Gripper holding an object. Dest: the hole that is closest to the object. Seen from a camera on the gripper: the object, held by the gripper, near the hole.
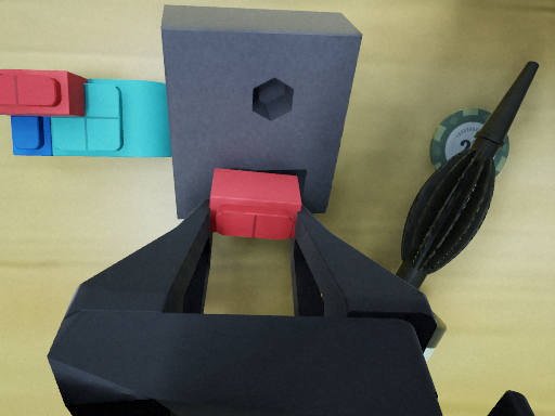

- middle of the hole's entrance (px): [265, 187]
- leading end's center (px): [254, 189]
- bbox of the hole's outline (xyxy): [225, 169, 307, 204]
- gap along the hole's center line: 5.8 mm
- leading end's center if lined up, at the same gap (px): [267, 195]
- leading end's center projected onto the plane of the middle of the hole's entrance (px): [252, 180]

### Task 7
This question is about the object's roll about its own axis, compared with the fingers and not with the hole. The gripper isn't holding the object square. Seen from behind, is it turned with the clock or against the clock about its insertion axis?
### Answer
It's turned with the clock.

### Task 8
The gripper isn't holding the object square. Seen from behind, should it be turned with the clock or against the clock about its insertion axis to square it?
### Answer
It should be turned against the clock.

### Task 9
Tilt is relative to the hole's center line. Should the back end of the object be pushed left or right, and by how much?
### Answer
Right, 6°

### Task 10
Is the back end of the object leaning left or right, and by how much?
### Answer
Left, 6°

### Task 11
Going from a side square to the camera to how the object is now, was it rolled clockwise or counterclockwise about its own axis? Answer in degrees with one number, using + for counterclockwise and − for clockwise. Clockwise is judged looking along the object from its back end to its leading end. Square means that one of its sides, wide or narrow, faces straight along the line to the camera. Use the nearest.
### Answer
-6

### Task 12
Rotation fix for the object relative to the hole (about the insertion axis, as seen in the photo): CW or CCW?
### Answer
CCW

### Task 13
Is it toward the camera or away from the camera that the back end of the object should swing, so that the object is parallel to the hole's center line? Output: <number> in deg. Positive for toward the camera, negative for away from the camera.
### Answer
-6

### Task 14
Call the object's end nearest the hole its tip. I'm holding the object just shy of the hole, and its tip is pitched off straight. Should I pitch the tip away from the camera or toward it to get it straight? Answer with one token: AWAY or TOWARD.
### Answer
TOWARD

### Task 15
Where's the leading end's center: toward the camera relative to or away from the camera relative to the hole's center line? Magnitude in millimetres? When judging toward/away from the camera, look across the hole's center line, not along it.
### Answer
toward, 4.6 mm
